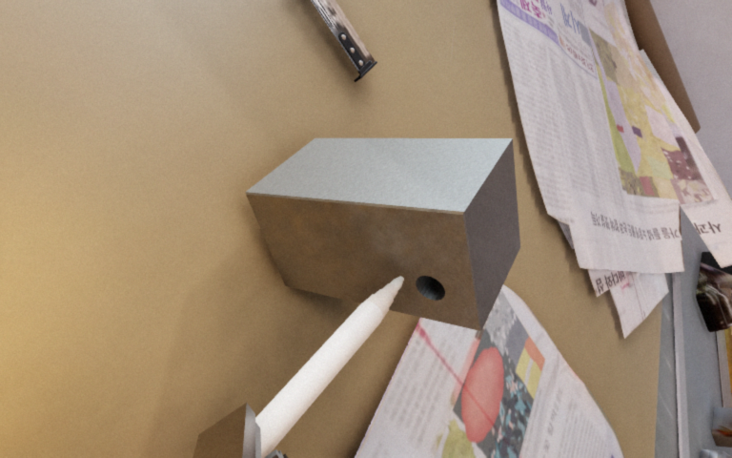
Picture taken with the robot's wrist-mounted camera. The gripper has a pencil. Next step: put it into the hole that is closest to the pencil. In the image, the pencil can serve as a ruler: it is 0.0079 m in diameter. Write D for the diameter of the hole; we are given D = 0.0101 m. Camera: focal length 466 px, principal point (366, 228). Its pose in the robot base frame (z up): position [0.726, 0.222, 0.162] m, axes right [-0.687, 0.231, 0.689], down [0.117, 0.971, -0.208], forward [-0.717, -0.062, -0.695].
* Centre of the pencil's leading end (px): (402, 277)
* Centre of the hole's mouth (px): (430, 288)
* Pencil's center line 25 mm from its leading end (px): (356, 329)
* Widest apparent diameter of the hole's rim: 32 px
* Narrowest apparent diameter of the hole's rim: 20 px
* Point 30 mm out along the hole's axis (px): (386, 358)
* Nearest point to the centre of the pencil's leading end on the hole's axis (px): (427, 292)
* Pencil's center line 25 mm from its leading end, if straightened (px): (363, 333)
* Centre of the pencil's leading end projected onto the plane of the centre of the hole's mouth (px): (405, 273)
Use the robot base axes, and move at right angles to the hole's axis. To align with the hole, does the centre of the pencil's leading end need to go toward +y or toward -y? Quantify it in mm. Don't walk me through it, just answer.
6.3 mm +y
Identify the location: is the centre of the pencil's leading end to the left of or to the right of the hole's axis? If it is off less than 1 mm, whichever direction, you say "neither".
Left
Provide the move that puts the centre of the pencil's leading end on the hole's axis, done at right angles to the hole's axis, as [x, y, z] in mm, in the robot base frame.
[-3.4, 6.3, 5.8]
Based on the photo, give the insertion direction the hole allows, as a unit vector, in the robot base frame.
[-0.88, -0.48, 0.00]
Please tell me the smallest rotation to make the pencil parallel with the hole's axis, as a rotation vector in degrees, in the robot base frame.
[2, -3, 4]
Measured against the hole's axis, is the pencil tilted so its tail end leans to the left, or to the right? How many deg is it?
5.1° left
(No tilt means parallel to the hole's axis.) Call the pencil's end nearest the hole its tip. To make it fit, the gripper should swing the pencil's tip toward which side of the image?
Left
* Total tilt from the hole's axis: 5.2°
